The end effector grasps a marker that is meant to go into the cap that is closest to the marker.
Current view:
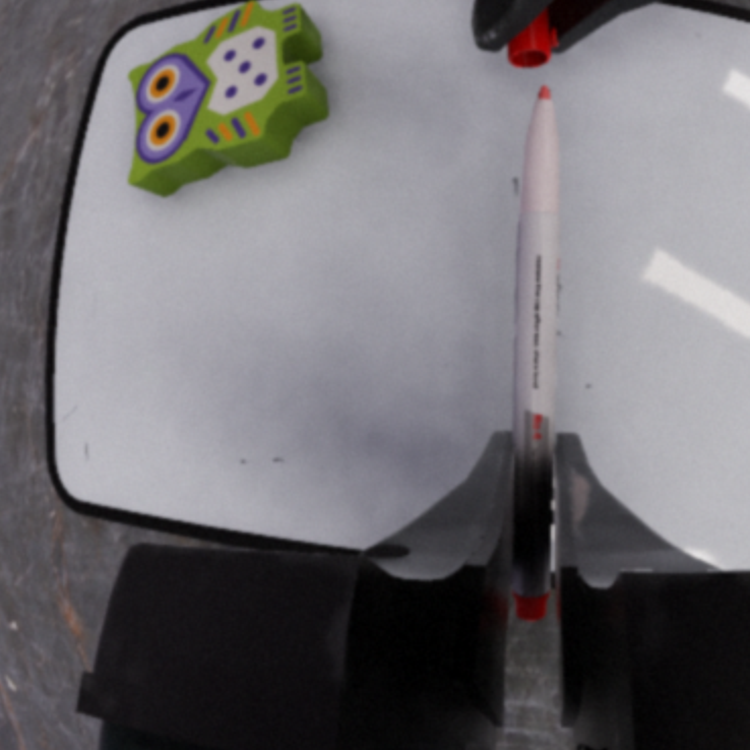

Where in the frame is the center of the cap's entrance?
[529, 58]
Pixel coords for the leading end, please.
[544, 86]
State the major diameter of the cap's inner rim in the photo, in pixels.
36
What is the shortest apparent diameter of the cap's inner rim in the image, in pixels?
16
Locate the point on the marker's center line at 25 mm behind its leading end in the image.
[540, 183]
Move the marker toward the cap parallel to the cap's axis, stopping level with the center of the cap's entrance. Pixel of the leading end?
[542, 50]
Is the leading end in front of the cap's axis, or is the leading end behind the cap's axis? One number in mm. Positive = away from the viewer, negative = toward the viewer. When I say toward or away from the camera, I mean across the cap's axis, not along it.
-4
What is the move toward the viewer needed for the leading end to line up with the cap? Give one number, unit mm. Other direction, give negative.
-4
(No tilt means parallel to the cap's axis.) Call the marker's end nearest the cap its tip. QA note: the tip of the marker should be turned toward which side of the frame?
Left
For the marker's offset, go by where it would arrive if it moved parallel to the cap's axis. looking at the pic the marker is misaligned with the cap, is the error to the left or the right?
to the right
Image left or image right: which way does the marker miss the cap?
Image right
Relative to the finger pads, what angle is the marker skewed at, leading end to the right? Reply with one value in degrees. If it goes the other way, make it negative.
1
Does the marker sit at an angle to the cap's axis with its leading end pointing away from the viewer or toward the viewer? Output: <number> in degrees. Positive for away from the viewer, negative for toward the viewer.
-4
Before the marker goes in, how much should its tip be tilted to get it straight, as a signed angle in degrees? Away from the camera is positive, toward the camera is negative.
+4°
